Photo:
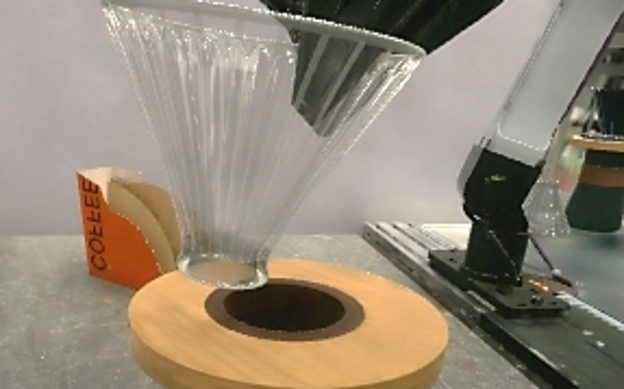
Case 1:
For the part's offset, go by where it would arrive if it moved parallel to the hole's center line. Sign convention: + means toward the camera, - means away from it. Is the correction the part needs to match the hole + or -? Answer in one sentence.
The correction is -.
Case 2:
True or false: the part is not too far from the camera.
True
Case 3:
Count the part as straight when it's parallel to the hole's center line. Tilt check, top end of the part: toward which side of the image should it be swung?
Left
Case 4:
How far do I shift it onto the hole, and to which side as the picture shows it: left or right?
23.3 mm to the right
